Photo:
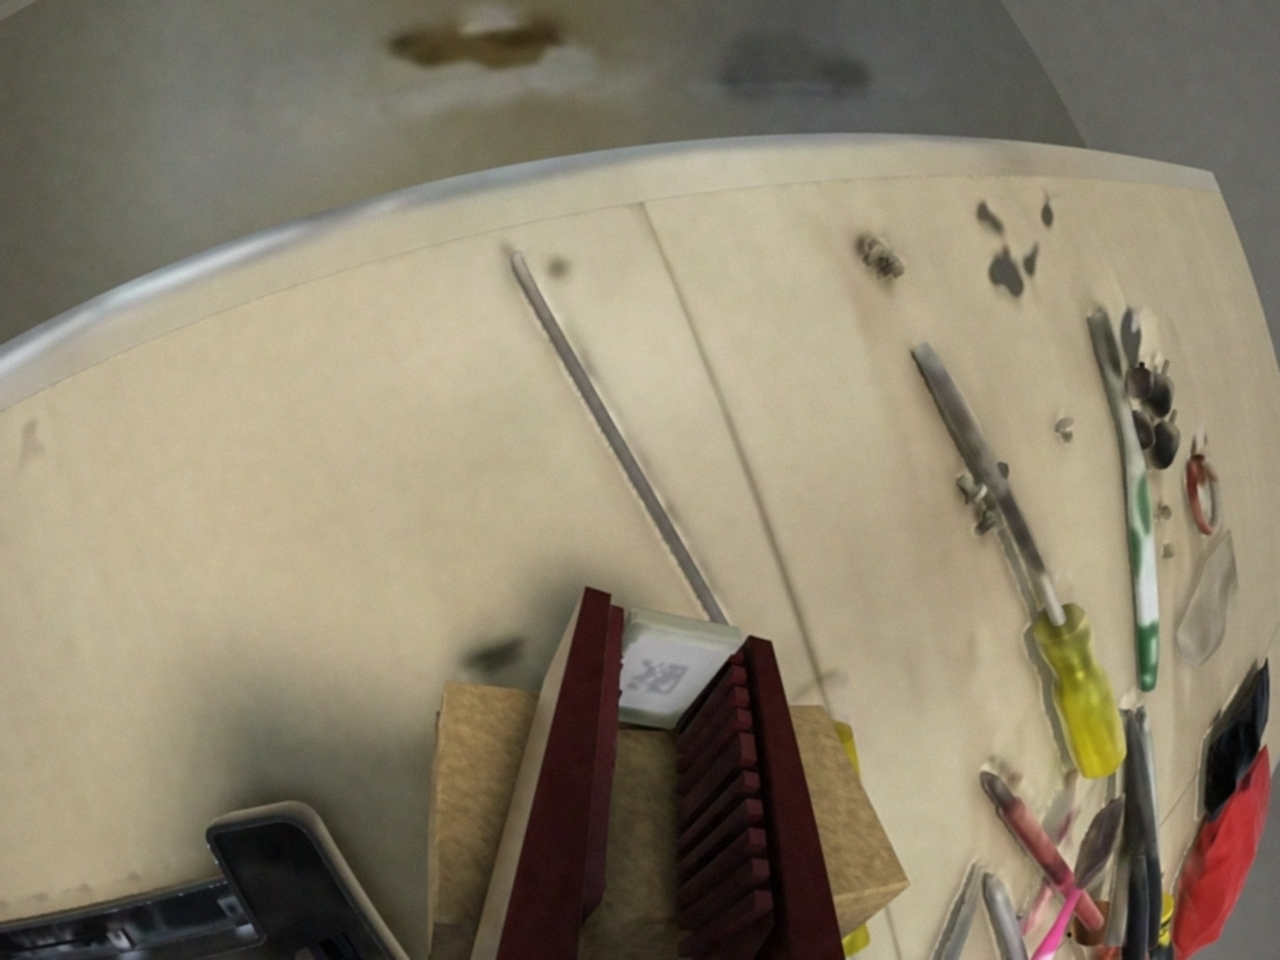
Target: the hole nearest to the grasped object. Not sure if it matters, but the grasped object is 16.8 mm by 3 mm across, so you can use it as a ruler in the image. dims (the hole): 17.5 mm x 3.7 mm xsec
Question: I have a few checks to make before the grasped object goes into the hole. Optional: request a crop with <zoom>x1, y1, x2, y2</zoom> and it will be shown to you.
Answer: <zoom>520, 540, 770, 790</zoom>
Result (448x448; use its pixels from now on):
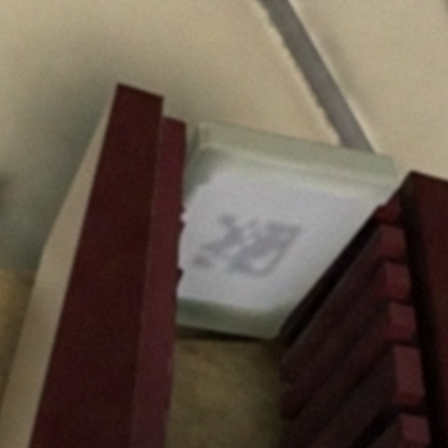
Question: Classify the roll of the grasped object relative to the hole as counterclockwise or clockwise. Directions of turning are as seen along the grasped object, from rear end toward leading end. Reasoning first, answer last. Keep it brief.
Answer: Across its leading end, its midline runs from (102, 300) to (273, 328)
Matched to the hole, that would run from (103, 306) to (272, 322)
So it's rolled about 4° clockwise
Final answer: Clockwise
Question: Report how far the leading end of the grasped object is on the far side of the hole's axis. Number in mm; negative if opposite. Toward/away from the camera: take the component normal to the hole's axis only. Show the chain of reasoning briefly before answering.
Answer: Leading end at (190, 315), hole at (185, 325)
Gap along the axis ≈ 2.1 mm
Pushed straight in, it lands at (184, 329)
Its miss has a component of 4.7 px toward the camera
Scale that way ≈ 7.61 px/mm
Offset = 4.7 / 7.61 = 0.6 mm
Final answer: -0.6
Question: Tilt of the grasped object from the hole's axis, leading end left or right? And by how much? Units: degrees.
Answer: Left, 7 degrees
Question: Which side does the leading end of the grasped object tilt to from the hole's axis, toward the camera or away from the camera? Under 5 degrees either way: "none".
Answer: Away
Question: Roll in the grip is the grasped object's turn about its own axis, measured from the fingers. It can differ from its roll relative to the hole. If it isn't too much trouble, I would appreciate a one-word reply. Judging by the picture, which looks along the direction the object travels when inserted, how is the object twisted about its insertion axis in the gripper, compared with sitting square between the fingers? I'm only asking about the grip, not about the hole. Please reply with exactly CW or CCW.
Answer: CCW
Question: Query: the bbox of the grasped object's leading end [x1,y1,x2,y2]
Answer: [102, 287, 274, 341]
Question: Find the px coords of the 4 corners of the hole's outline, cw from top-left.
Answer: (92, 303), (267, 314), (275, 343), (96, 334)
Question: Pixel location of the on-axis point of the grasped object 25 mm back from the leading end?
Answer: (301, 157)
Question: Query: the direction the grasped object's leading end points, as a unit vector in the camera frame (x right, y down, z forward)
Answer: [-0.36, 0.75, 0.56]
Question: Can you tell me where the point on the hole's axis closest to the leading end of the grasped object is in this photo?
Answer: (191, 310)
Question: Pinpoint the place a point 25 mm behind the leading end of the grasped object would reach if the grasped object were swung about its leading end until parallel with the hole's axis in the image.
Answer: (274, 113)
